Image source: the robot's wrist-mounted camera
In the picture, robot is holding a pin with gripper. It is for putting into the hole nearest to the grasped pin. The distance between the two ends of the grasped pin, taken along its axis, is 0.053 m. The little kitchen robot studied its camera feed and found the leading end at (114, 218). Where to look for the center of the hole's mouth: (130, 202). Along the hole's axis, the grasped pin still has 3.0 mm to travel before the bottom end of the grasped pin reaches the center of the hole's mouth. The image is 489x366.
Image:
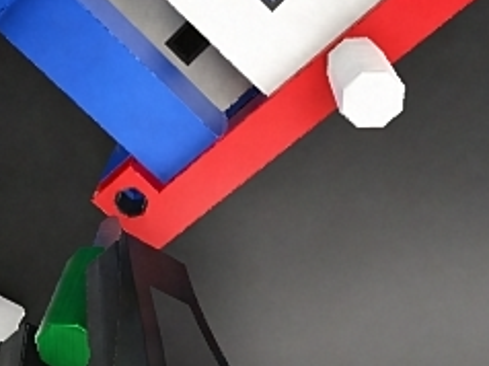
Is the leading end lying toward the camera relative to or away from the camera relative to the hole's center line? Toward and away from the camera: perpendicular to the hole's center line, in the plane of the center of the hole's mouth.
Away
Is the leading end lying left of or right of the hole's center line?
Left
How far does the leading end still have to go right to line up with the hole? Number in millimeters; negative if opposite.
2.8
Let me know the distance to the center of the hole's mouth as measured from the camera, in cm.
18.2 cm
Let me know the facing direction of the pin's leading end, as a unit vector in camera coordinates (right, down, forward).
[0.15, -0.45, 0.88]
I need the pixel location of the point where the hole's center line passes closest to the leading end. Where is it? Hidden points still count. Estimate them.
(129, 208)
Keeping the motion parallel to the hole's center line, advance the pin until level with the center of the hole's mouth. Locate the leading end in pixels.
(116, 213)
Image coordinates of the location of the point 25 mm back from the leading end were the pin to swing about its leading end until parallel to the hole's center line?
(95, 271)
